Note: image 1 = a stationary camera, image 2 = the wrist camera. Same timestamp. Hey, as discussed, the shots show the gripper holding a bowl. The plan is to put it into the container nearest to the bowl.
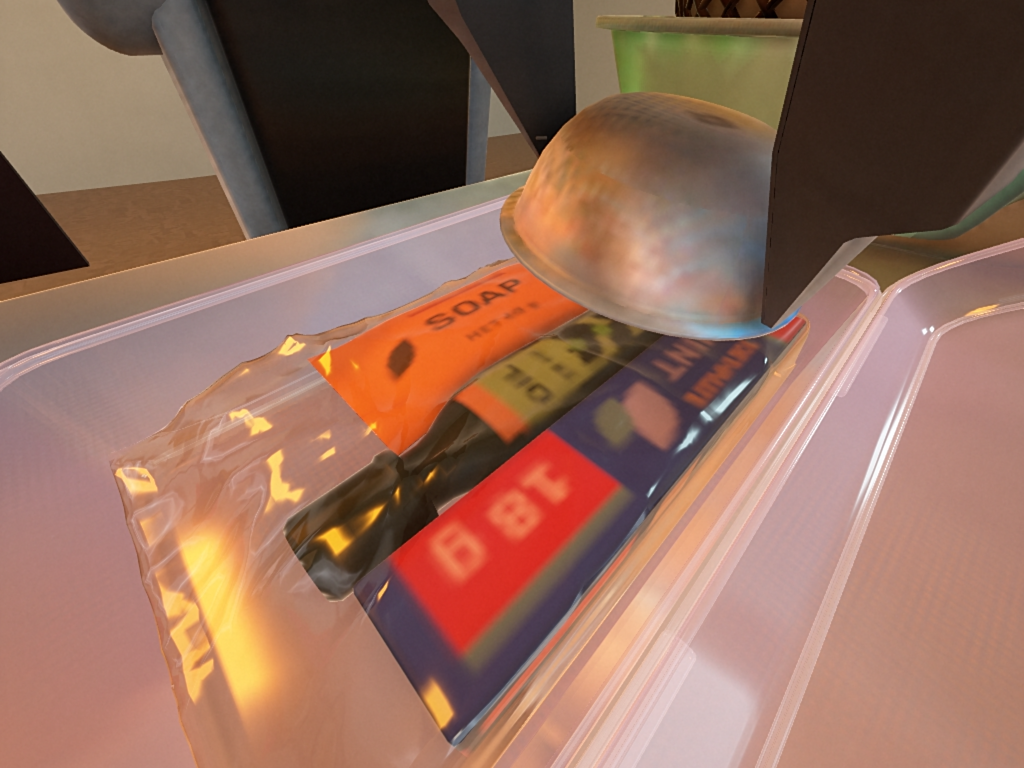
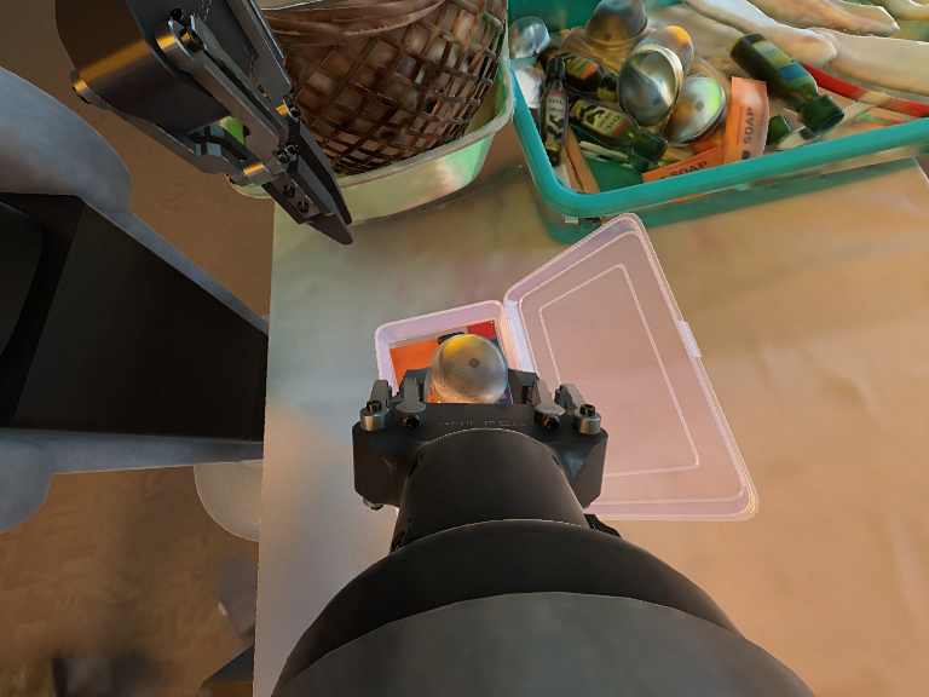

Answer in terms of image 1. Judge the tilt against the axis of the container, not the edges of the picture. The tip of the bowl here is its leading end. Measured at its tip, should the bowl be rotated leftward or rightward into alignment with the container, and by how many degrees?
Rightward, 8°
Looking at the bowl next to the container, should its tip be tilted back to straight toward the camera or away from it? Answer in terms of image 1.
Its tip should be tilted back toward the camera.
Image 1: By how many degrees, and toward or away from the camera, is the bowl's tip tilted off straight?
3 degrees, away from the camera.
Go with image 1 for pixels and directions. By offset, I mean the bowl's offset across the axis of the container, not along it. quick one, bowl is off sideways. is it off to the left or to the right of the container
to the right
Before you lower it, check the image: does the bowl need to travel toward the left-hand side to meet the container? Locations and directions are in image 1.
Yes
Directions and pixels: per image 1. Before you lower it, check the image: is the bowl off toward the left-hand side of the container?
No
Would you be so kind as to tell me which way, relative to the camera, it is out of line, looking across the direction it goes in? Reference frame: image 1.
Away from the camera
